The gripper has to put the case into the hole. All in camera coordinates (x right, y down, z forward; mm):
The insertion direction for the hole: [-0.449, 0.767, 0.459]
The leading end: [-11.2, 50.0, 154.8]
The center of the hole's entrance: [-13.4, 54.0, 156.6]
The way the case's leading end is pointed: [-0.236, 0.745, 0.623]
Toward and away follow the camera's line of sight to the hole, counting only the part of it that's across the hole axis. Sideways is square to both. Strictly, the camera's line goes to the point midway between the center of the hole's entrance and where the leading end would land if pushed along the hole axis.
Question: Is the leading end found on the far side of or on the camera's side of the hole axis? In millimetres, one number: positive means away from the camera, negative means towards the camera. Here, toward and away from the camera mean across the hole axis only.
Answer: 0.5
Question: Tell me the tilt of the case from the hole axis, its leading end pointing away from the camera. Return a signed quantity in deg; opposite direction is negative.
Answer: 13
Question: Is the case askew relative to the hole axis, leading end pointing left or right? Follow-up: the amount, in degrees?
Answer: Right, 8°
